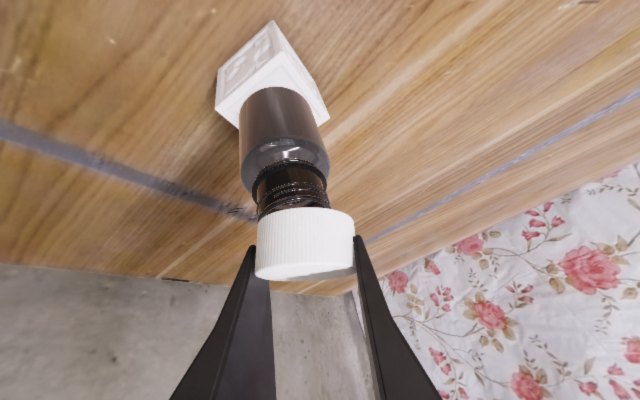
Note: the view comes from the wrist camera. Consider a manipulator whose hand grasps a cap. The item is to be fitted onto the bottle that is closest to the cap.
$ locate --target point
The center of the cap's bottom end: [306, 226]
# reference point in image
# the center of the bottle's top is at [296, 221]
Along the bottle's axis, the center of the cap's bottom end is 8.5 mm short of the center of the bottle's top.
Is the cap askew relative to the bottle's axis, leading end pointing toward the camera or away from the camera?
toward
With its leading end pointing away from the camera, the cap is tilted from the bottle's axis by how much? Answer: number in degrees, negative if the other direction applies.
-11
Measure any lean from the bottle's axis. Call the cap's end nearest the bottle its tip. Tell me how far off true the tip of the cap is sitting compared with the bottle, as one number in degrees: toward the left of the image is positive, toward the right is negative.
-10°
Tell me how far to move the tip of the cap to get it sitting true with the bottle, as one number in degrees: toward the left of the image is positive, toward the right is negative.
10°
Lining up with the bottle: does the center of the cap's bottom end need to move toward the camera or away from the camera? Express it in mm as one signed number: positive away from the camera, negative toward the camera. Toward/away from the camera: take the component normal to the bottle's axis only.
8.5
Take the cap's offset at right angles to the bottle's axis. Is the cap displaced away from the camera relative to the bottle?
No
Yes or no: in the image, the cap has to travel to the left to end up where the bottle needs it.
Yes
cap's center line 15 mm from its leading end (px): [307, 264]
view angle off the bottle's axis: 58°
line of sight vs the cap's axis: 70°
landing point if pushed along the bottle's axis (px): [302, 209]
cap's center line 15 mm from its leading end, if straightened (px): [314, 261]
